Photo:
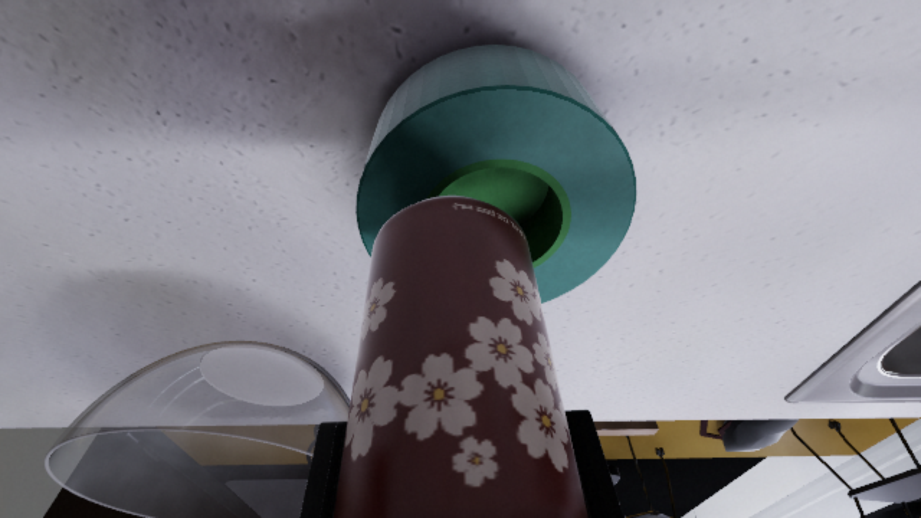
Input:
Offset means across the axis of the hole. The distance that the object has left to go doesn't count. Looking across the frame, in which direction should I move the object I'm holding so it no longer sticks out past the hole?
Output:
To the right.
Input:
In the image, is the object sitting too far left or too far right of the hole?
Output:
Left
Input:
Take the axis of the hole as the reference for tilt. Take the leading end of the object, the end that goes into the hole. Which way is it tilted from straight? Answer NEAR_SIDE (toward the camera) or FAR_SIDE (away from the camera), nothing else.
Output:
NEAR_SIDE
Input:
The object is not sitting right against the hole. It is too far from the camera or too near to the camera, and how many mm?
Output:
Too near to the camera, by 9 mm.
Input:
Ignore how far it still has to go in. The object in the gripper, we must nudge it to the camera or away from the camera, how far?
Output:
Away from the camera, 9 mm.
